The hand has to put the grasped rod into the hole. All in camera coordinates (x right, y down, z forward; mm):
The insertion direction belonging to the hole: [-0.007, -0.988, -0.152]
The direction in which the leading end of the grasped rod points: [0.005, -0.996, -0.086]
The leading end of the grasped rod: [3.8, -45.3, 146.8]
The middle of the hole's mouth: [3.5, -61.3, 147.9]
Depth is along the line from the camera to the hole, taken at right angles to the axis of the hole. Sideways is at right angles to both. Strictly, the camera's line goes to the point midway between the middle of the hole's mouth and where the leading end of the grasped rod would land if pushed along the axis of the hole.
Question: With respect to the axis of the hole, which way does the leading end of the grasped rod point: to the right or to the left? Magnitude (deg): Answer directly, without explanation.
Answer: Right, 1°
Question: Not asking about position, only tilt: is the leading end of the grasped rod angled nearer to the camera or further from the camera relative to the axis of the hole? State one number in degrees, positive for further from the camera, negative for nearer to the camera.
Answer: 4
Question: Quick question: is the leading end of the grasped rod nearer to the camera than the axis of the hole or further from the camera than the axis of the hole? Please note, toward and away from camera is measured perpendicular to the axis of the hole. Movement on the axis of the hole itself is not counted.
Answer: Nearer
